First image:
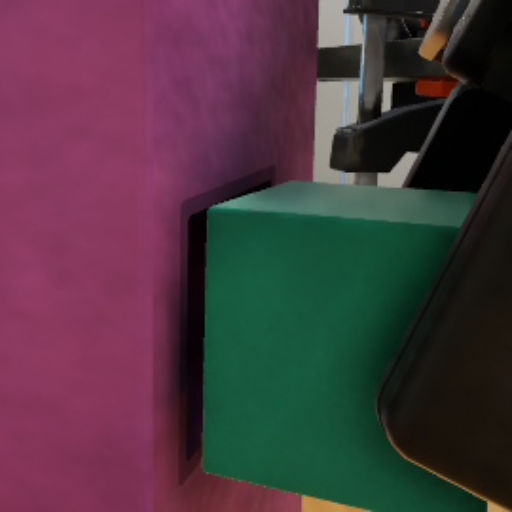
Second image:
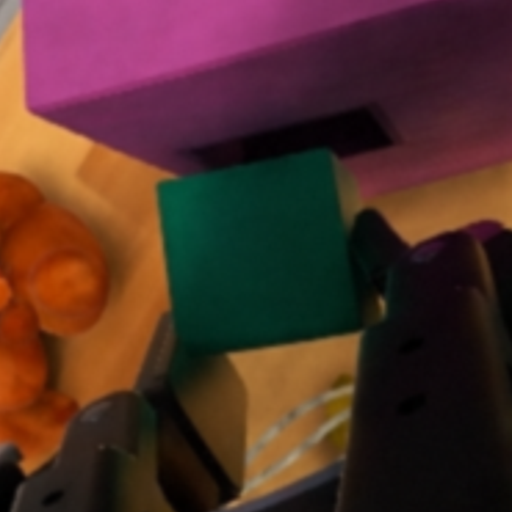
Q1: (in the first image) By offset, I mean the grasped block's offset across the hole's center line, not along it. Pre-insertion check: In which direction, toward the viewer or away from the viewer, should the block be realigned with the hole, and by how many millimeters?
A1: Away from the viewer, 7.3 mm

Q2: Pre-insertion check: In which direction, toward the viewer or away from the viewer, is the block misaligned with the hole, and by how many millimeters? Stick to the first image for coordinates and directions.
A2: Toward the viewer, 7.3 mm

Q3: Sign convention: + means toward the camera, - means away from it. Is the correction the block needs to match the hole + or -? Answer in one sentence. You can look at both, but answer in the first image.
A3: The correction is -.

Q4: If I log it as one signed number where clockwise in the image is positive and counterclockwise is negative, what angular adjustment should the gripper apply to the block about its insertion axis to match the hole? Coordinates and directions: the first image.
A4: -3°

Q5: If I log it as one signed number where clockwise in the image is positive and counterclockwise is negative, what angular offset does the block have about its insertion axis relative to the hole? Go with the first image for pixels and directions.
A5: 3°

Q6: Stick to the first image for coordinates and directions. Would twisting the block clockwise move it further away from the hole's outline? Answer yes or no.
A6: Yes
